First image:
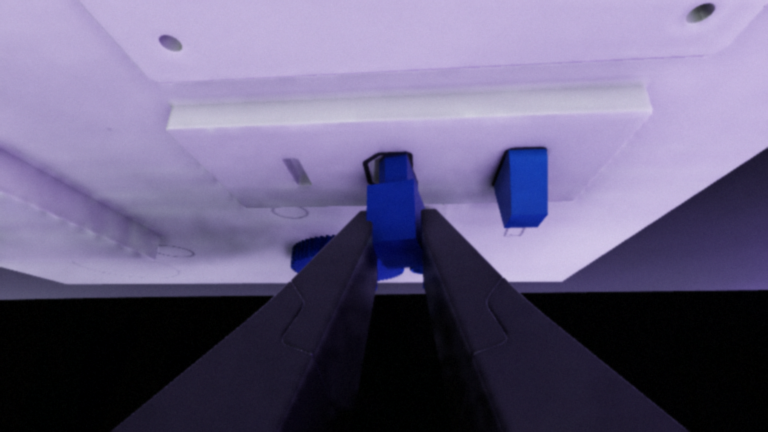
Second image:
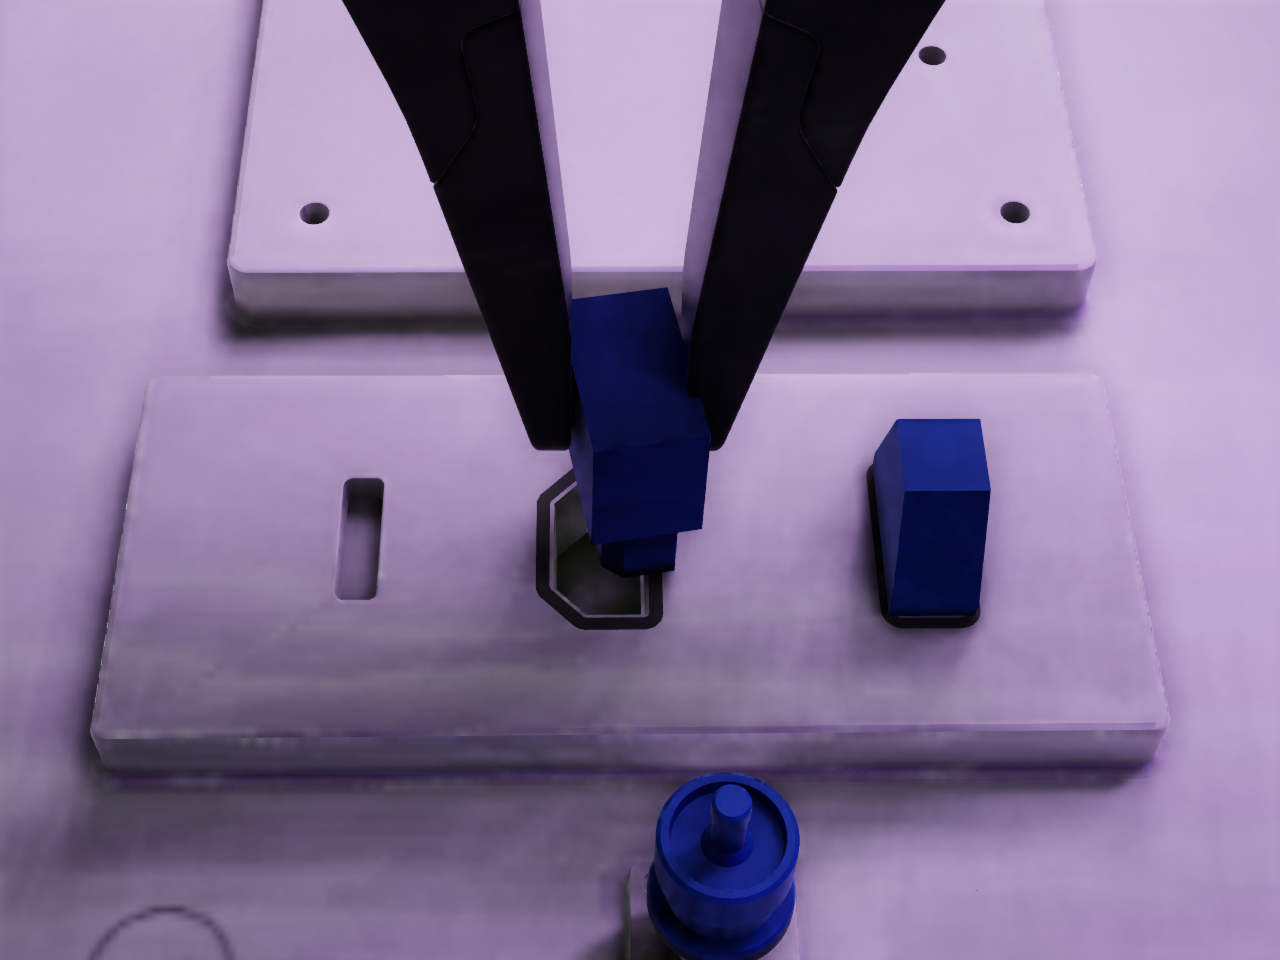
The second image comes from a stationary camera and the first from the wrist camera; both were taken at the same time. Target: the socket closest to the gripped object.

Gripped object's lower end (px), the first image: [398, 169]
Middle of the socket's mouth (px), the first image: [388, 172]
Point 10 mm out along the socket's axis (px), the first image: [388, 203]
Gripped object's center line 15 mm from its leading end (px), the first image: [399, 216]
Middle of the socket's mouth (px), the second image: [598, 542]
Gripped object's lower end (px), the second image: [625, 517]
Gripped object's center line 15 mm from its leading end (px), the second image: [628, 434]
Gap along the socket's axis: 1 mm
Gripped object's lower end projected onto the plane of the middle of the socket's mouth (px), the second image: [625, 521]
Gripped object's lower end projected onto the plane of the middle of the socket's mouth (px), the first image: [398, 167]
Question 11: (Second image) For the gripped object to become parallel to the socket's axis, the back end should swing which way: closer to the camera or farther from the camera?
Closer
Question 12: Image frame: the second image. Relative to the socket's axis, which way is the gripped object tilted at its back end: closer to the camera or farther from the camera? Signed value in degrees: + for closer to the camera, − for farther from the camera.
-3
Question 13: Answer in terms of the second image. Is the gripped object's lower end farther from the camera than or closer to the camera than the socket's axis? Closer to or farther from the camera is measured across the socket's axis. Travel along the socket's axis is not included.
Farther
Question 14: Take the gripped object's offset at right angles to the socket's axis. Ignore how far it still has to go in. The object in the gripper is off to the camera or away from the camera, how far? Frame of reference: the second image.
Away from the camera, 3 mm.
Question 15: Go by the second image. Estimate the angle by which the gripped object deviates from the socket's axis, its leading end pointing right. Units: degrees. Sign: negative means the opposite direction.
-1
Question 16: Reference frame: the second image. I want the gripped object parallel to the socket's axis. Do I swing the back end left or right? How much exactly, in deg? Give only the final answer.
1 degree left
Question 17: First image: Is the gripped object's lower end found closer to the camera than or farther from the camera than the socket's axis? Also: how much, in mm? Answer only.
3 mm closer
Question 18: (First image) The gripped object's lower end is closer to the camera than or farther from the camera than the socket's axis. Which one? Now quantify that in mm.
3 mm closer
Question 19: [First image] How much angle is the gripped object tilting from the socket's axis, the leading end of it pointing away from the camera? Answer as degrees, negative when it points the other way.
3
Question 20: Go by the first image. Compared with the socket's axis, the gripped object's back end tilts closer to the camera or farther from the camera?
Closer
